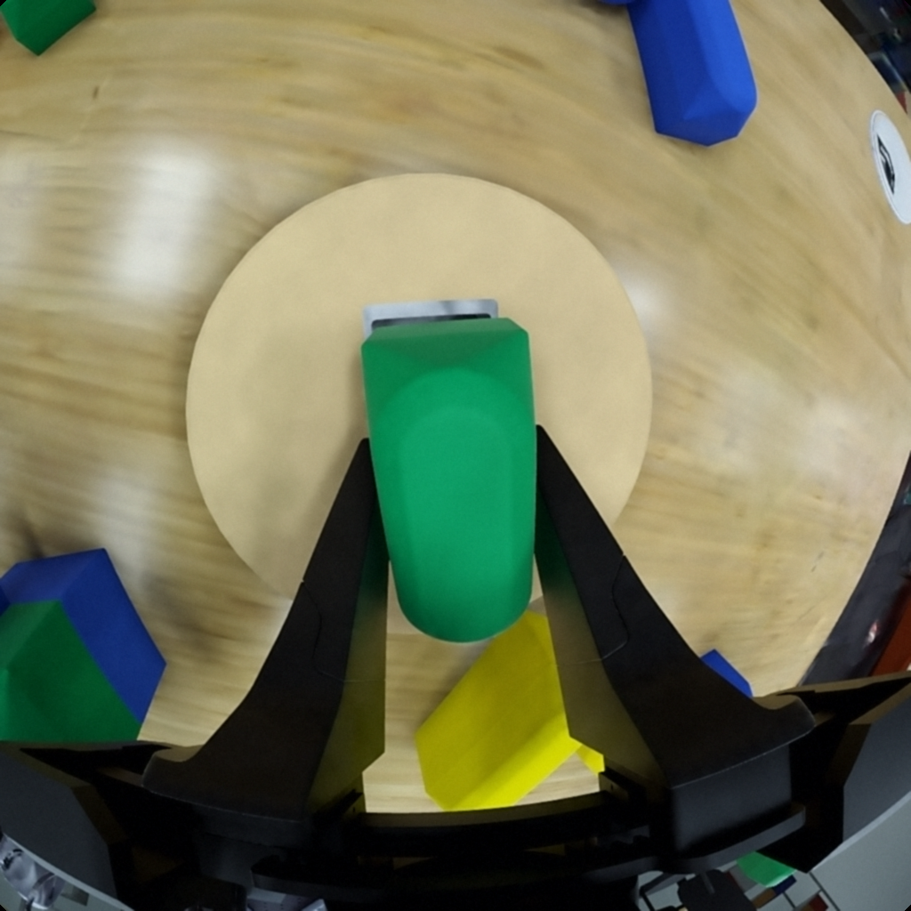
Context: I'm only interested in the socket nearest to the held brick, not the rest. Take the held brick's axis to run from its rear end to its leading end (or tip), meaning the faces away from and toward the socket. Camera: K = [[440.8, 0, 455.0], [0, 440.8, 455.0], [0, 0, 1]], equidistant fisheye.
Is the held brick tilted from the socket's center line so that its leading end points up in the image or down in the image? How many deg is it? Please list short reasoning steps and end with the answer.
Leading end at (452, 450)
30 mm back along its center line: (458, 515)
If it were straight, that would be at (485, 497)
The difference has a component of 17.6 px down in the image
At about 4.84 px/mm, that's 17.6 / 4.84 = 3.6 mm
Its rear end leans asin(3.6 / 30) = 7° that way, so its leading end points up in the image
=> up, 7°
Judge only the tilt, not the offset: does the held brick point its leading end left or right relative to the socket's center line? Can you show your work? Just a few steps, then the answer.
Leading end at (452, 450)
30 mm back along its center line: (458, 515)
If it were straight, that would be at (485, 497)
The difference has a component of 25.5 px left
At about 5.19 px/mm, that's 25.5 / 5.19 = 4.9 mm
Its rear end leans asin(4.9 / 30) = 9° that way, so its leading end points right
=> right
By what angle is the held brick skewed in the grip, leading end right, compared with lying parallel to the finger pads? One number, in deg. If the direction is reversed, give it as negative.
0
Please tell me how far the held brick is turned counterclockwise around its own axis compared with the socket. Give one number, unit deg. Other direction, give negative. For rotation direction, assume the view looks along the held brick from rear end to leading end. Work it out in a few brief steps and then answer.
Across its leading end, its midline runs from (389, 455) to (515, 445)
Matched to the socket, that would run from (389, 453) to (515, 447)
So it's rolled about 2° counterclockwise
=> 2
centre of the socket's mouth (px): (438, 431)
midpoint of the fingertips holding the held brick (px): (443, 442)
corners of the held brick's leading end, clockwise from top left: (372, 327), (512, 316), (515, 547), (405, 557)
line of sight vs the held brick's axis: 24°
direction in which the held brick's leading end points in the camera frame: [-0.05, -0.42, 0.91]
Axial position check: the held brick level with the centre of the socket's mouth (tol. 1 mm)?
no
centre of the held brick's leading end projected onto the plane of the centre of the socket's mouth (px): (439, 432)
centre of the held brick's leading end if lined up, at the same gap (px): (451, 449)
